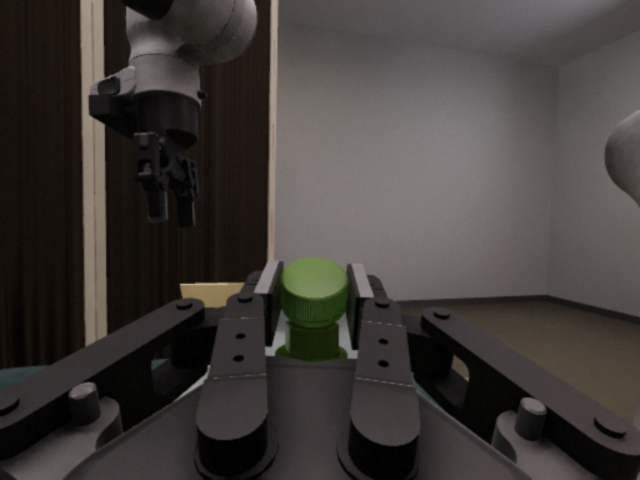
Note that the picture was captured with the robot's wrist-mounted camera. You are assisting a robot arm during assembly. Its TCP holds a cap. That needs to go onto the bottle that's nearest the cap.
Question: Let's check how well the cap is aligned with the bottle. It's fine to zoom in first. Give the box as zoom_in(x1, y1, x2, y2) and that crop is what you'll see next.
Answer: zoom_in(250, 250, 380, 380)
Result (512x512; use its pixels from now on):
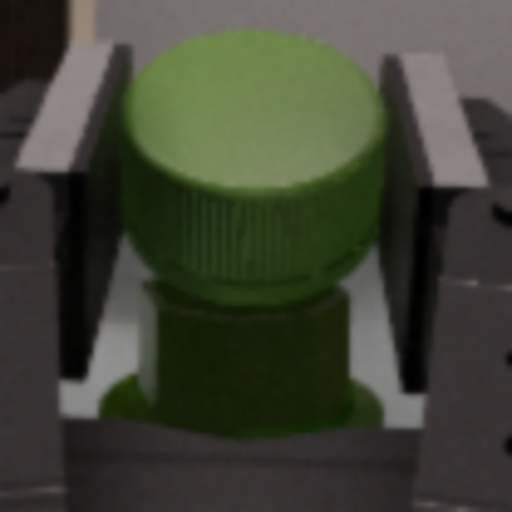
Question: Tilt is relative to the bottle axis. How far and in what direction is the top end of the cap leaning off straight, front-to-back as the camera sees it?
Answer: 31° toward the camera
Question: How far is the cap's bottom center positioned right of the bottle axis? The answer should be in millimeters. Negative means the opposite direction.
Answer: 0.5
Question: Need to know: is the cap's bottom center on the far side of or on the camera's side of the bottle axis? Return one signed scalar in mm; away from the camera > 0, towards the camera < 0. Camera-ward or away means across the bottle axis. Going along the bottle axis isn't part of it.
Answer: -0.2
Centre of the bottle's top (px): (244, 288)
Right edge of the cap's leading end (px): (379, 211)
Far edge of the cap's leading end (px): (253, 123)
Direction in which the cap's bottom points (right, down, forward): [-0.03, 0.83, 0.55]
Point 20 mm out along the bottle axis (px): (248, 119)
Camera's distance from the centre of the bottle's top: 16.4 cm
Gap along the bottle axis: 9.6 mm
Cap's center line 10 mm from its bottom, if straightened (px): (253, 123)
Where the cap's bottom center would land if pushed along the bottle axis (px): (249, 289)
